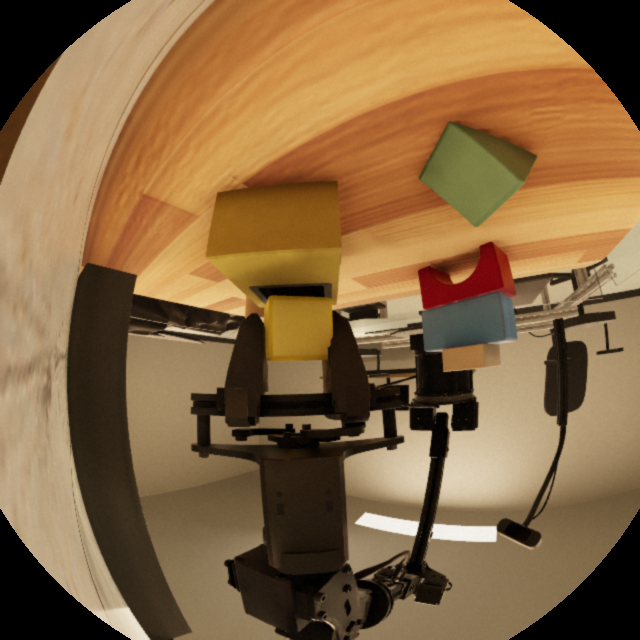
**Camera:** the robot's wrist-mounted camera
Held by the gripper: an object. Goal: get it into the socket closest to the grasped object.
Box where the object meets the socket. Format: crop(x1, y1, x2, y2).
crop(210, 270, 330, 390)
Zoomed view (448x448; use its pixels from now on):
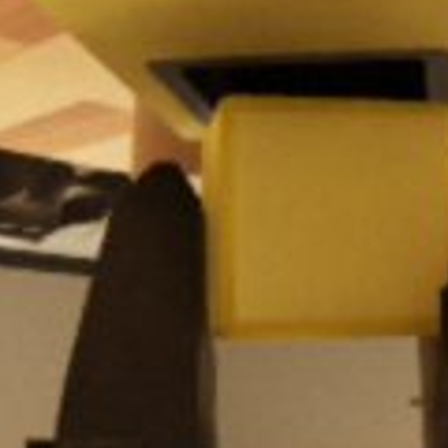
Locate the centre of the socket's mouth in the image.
(314, 97)
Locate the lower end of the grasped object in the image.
(318, 118)
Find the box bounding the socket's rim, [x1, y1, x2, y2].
[176, 58, 429, 128]
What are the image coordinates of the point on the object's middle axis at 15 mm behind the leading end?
(320, 228)
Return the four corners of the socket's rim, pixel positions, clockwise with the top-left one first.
(176, 68), (424, 58), (429, 121), (229, 128)
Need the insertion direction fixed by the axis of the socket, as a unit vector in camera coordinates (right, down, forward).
[-0.02, -0.98, 0.19]
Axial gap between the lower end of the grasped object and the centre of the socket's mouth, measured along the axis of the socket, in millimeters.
3 mm
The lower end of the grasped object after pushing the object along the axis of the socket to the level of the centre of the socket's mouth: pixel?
(318, 96)
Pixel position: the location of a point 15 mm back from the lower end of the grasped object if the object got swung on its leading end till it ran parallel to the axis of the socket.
(318, 227)
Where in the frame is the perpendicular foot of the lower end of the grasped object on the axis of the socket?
(314, 119)
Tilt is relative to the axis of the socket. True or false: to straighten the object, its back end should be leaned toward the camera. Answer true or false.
true
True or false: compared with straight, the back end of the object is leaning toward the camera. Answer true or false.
false
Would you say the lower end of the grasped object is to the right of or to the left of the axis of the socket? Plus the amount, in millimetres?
right, 1 mm
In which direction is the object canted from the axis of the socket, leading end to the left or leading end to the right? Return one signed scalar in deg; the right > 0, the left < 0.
-0.9
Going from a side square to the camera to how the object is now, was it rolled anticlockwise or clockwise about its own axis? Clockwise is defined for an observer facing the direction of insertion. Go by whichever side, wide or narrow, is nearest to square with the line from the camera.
clockwise
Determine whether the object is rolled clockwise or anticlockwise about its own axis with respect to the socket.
clockwise
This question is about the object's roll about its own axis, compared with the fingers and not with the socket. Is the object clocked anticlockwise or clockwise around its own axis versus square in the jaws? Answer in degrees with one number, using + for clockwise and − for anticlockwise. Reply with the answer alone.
10.3
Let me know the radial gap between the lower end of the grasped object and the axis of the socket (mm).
1 mm
